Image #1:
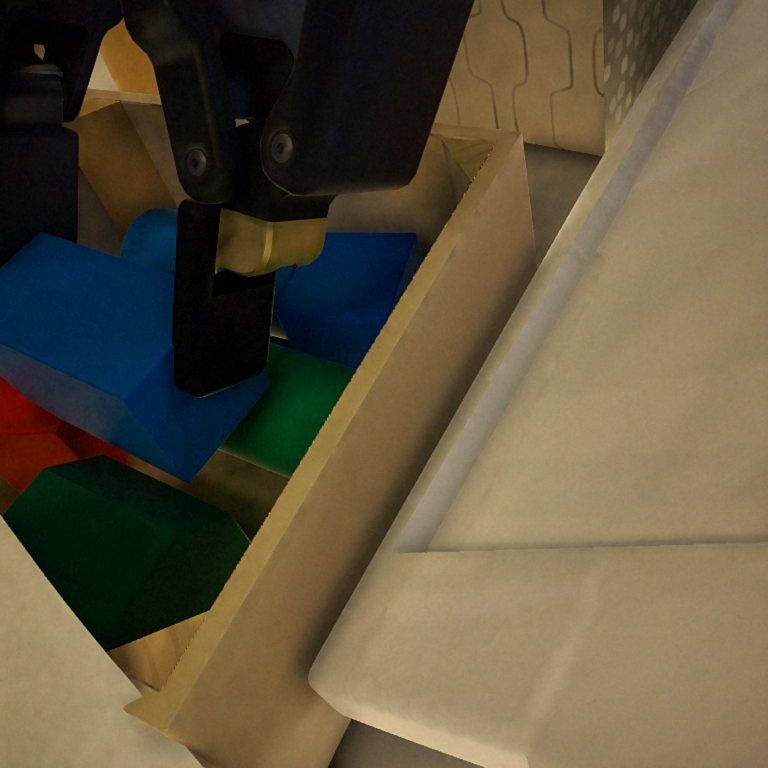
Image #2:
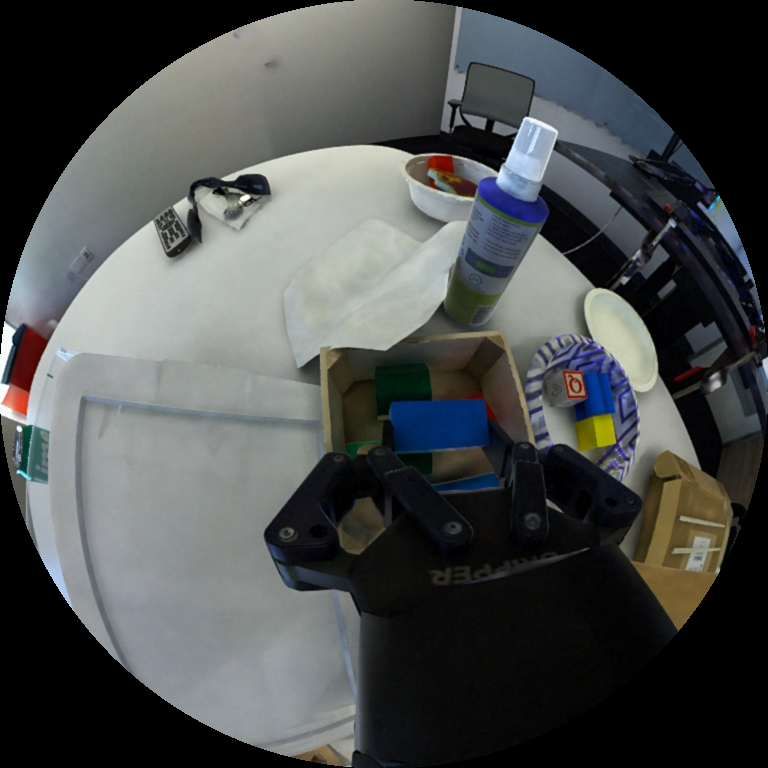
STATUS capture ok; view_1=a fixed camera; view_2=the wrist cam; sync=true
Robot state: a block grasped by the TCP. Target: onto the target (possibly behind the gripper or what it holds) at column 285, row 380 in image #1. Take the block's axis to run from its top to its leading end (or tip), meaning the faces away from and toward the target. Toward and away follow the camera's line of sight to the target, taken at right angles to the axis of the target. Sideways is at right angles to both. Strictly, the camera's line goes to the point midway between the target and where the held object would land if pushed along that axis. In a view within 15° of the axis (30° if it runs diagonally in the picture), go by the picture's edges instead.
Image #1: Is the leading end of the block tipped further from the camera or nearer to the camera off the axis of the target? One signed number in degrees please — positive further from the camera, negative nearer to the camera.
-1

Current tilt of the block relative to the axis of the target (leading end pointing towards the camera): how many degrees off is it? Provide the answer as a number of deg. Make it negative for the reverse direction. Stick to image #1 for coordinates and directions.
1

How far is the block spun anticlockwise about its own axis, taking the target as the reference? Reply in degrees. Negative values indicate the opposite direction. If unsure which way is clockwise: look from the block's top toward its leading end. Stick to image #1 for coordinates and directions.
-3

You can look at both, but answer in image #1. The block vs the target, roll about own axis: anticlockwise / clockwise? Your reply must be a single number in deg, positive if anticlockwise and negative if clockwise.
-3

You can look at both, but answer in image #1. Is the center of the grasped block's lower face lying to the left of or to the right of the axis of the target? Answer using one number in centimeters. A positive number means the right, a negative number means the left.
-2.83

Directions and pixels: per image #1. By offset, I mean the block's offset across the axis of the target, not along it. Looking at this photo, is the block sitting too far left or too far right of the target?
It's sitting too far left.

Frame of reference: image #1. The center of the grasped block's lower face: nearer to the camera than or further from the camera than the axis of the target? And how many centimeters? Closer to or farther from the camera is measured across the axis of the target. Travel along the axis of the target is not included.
further, 1.96 cm

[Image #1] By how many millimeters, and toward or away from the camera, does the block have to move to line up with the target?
19.6 mm toward the camera.

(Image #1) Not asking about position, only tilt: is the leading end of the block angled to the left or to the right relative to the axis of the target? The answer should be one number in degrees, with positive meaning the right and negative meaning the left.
-1

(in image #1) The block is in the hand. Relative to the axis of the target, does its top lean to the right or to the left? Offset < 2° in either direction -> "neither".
neither

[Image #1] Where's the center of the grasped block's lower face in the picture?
(141, 391)

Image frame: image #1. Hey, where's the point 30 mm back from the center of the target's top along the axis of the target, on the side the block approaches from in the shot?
(235, 287)

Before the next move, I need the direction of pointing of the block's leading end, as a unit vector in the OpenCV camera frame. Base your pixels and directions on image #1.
[0.23, 0.62, 0.75]

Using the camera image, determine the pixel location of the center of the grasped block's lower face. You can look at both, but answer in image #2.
(432, 431)

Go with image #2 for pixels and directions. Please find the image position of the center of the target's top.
(389, 458)

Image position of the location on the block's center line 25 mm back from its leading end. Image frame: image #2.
(440, 425)

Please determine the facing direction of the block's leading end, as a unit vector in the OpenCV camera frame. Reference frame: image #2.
[-0.03, 0.32, 0.95]

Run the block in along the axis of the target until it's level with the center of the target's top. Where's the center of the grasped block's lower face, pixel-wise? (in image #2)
(431, 431)

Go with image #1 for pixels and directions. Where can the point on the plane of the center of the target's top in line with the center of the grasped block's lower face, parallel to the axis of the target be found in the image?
(145, 396)

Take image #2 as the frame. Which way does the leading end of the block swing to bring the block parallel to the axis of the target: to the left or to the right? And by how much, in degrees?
right, 1°

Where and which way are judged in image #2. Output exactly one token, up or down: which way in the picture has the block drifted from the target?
up

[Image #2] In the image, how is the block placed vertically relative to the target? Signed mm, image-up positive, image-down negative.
+18.2 mm

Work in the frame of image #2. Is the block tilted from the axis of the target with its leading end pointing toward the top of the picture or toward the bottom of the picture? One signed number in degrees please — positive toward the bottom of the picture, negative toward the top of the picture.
-1
